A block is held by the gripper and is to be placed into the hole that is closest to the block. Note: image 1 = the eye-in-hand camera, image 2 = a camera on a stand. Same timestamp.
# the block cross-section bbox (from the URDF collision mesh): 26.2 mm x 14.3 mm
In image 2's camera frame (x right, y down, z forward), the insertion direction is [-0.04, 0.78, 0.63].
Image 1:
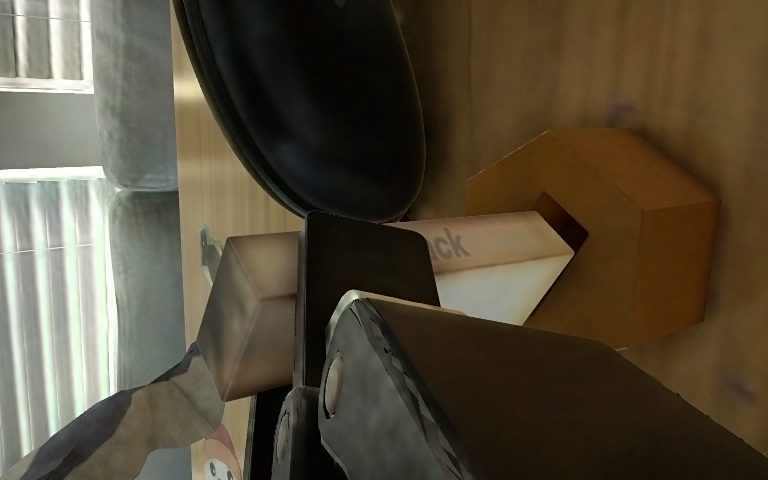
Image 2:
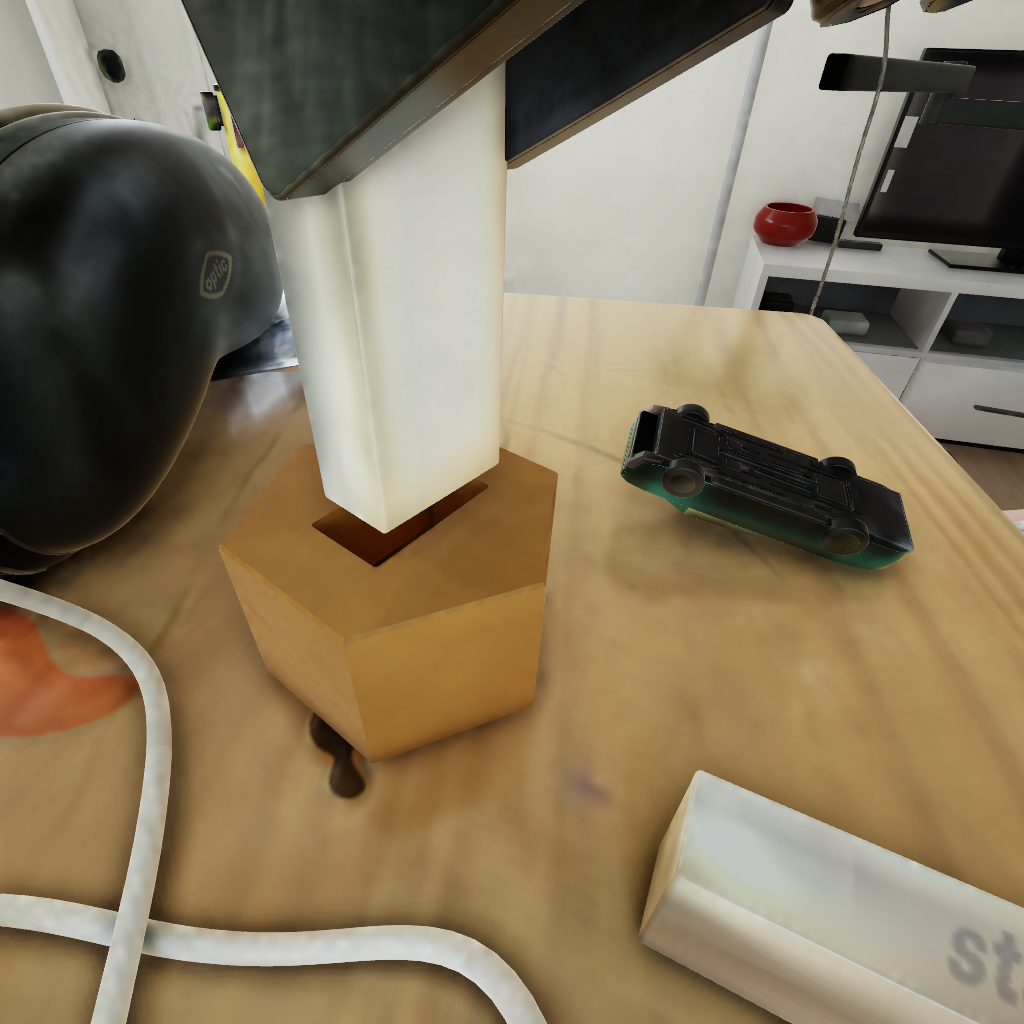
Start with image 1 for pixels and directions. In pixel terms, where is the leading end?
[527, 271]
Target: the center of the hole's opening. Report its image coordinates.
[537, 255]
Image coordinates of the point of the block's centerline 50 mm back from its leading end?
[350, 301]
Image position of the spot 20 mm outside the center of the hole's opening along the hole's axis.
[479, 266]
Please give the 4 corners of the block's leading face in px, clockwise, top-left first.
[536, 209], [577, 252], [518, 331], [484, 288]
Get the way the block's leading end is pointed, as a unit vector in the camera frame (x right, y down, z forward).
[0.80, -0.08, 0.60]
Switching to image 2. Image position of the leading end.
[416, 480]
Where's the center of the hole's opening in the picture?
[404, 504]
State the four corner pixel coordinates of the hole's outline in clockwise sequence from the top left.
[309, 525], [426, 455], [490, 486], [375, 568]
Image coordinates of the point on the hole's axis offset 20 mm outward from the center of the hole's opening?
[393, 403]
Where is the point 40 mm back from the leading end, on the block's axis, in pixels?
[395, 209]
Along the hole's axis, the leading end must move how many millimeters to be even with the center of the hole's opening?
7 mm
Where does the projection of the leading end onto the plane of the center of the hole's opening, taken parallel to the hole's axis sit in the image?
[419, 514]
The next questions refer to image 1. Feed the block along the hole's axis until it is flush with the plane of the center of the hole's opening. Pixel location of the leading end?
[547, 267]
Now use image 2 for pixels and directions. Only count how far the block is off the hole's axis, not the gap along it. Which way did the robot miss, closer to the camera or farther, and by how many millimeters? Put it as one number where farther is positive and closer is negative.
-3 mm
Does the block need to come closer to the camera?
No.
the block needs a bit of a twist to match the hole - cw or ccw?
ccw
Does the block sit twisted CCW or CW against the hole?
It sits twisted 2° CW.
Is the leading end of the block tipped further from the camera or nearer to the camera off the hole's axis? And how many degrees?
nearer, 1°
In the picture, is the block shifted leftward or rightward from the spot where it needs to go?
It's shifted rightward.
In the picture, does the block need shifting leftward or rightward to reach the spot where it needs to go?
It needs shifting leftward.
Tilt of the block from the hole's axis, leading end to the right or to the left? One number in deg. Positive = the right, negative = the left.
0
